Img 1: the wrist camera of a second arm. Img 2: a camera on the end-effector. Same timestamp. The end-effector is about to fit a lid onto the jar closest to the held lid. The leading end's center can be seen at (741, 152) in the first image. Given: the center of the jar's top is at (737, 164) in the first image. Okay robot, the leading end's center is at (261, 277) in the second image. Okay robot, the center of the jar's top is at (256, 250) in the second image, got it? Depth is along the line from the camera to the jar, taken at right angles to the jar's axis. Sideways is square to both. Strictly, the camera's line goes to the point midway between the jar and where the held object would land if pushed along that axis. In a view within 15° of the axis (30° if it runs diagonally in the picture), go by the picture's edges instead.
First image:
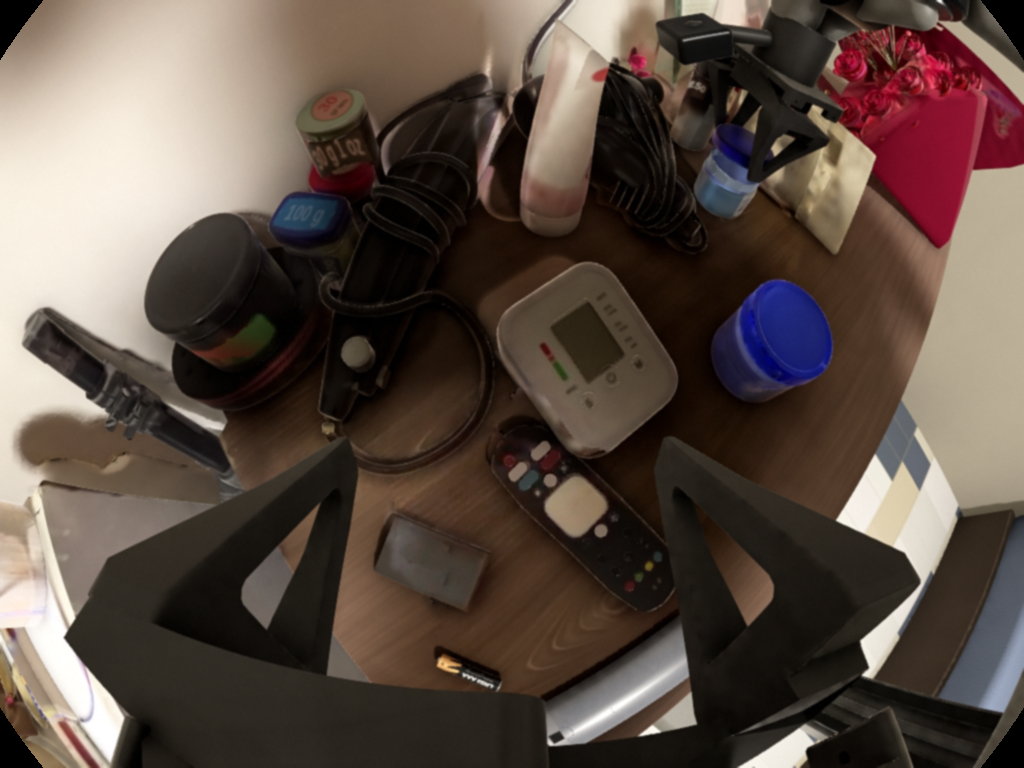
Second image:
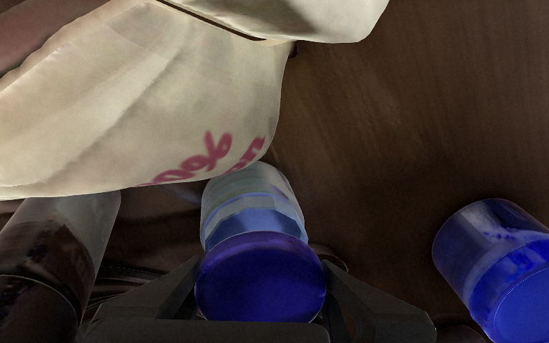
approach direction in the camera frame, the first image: [-0.02, 0.31, 0.95]

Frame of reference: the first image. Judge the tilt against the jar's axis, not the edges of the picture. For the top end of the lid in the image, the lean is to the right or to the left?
left
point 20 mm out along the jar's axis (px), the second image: (261, 277)
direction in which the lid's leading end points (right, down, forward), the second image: [-0.04, -0.44, 0.89]

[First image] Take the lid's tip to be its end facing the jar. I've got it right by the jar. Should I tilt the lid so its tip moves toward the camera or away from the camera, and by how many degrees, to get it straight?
Tip away from the camera, 5°

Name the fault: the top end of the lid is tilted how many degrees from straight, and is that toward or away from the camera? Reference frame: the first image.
5 degrees away from the camera
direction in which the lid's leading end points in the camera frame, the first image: [-0.01, 0.42, 0.91]
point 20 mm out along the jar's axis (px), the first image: (745, 149)

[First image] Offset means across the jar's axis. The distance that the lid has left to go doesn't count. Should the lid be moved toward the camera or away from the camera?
away from the camera
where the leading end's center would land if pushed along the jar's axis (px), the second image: (257, 255)
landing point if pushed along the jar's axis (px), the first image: (734, 164)
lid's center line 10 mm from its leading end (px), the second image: (261, 292)
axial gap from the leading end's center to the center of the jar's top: 1.63 cm
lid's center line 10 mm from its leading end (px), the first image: (745, 144)
